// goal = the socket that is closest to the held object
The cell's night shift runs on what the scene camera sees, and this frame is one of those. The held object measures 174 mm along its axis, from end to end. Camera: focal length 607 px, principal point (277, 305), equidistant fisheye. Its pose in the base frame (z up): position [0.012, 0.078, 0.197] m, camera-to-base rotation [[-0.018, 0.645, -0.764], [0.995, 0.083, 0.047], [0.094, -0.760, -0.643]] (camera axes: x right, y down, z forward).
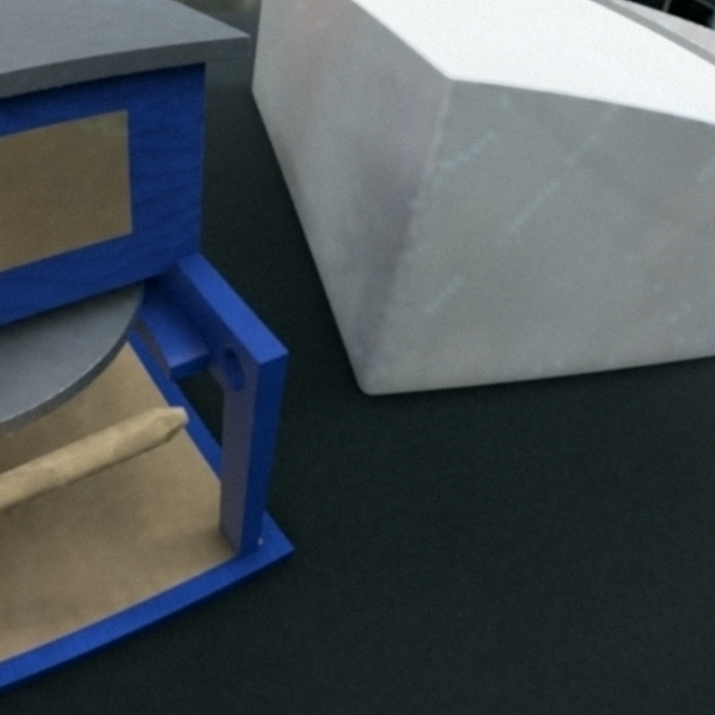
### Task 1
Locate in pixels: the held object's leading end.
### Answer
(186, 413)

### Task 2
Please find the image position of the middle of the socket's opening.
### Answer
(232, 368)

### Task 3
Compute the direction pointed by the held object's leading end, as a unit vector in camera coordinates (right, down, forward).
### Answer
[0.90, -0.40, 0.19]

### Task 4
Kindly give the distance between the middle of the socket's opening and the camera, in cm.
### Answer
14.6 cm

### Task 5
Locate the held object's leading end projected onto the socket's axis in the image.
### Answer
(173, 391)

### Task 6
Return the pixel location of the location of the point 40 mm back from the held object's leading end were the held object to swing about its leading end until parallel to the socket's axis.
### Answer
(19, 480)

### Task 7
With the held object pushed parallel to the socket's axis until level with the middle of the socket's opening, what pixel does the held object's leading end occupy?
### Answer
(246, 388)

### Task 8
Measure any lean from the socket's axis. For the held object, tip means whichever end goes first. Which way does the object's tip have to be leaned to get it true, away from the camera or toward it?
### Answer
Away

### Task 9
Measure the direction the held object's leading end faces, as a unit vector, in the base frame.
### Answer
[-0.42, 0.87, 0.26]

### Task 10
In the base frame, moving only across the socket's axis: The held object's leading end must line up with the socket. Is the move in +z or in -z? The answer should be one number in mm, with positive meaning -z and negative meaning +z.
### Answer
-1.0

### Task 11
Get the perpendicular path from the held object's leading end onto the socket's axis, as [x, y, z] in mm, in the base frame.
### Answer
[-5.3, -3.7, 1.0]

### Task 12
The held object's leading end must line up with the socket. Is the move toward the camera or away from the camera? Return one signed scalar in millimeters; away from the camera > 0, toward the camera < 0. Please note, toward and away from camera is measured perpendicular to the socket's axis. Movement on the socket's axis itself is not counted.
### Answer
3.1

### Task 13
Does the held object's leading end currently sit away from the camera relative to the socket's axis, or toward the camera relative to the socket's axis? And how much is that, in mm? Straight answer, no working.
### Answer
Toward, 3.1 mm

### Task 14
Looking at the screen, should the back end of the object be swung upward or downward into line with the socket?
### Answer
upward

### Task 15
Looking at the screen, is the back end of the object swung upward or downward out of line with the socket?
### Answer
downward
